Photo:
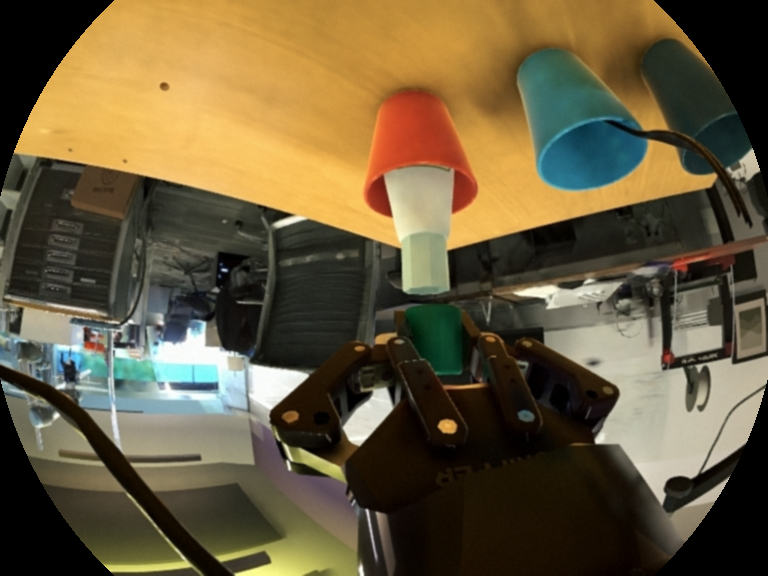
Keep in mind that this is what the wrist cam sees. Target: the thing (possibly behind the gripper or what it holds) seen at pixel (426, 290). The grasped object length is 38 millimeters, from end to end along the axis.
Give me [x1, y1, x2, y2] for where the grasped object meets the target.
[380, 260, 510, 390]
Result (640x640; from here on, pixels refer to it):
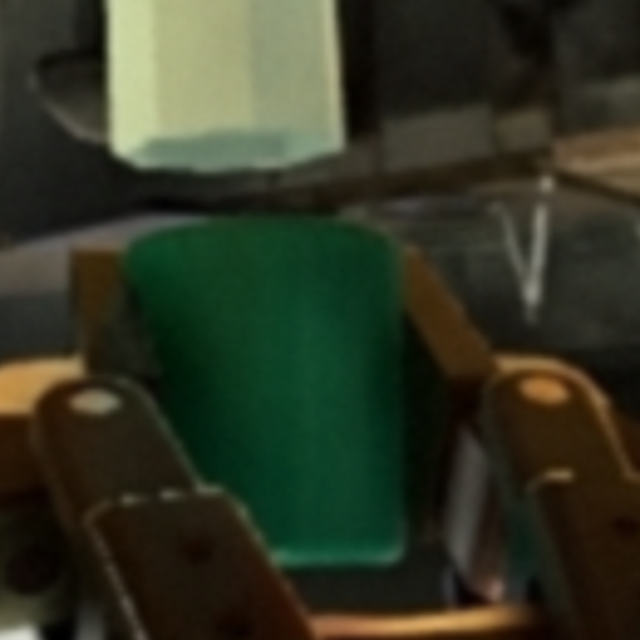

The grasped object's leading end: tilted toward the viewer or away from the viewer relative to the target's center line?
Away

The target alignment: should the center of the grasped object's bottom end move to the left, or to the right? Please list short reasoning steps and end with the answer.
Leading end at (262, 246), target at (229, 151)
Gap along the axis ≈ 12.1 mm
Pushed straight on, it lands at (257, 149)
Its miss has a component of 28.2 px to the right
Scale that way ≈ 8.07 px/mm
Offset = 28.2 / 8.07 = 3.5 mm
Final answer: Left

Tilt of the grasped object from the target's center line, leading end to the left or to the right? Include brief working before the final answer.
Leading end at (262, 246)
30 mm back along its center line: (263, 494)
If it were straight, that would be at (270, 493)
The difference has a component of 7.6 px to the left
At about 8.39 px/mm, that's 7.6 / 8.39 = 0.9 mm
Its tail end leans asin(0.9 / 30) = 2° that way, so its leading end points to the right
Final answer: Right
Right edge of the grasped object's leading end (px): (402, 243)
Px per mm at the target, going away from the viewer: 1.4
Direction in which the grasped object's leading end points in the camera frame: [0.03, -0.95, 0.31]
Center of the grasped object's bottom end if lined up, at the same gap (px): (233, 248)
